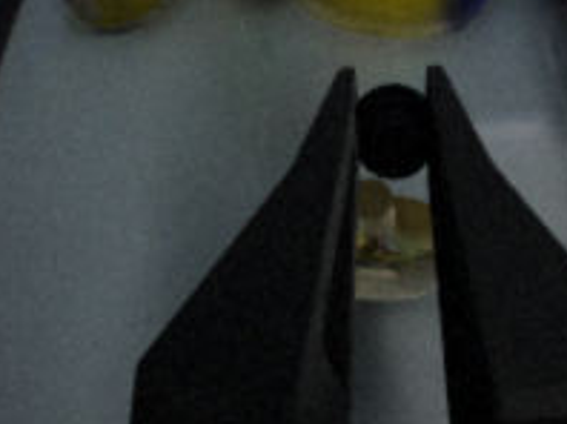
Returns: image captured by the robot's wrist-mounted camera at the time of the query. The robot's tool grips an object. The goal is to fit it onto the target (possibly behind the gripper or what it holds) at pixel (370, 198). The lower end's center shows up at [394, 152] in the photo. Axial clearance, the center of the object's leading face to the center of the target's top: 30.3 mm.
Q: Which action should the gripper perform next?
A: Tilt the object's top 12° nearer to the camera, pivoting on its lower end. Shift the object 7 mm to the left and 3 mm further from the camera. Then slide it straight on.

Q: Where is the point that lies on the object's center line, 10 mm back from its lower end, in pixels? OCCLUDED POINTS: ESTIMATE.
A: [393, 121]

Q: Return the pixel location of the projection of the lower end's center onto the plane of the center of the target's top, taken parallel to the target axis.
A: [397, 204]

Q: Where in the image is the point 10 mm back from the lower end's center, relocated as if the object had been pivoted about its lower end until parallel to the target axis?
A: [393, 129]
